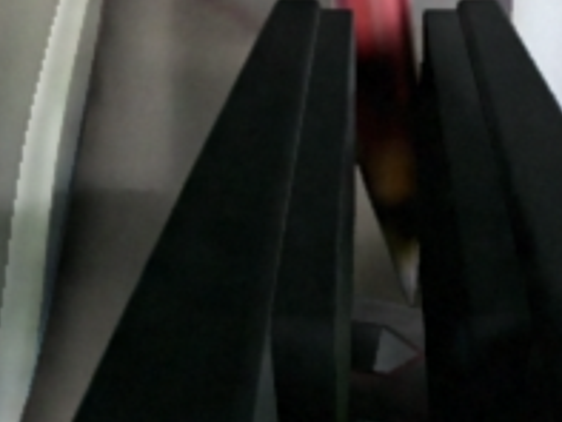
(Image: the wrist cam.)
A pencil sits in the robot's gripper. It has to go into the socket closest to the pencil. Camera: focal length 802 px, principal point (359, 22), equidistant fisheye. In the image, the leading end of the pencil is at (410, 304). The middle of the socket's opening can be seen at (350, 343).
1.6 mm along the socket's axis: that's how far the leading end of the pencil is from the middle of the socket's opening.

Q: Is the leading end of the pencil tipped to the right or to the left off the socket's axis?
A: right
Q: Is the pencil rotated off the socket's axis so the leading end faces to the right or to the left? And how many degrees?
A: 17 degrees right
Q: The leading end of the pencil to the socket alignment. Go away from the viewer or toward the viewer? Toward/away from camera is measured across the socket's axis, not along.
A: toward
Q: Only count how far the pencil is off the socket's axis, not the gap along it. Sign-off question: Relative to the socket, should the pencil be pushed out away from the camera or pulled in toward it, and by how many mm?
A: In toward the camera, 9.6 mm
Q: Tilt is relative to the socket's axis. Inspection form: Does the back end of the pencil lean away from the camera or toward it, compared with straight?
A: The back end leans 6° toward the camera.
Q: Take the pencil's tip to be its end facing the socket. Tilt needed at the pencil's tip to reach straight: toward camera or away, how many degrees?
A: Toward, 6°
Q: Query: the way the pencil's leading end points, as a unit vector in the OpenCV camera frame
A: [0.13, 0.99, 0.04]
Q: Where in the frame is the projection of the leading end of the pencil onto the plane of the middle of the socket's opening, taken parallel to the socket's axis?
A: (407, 319)
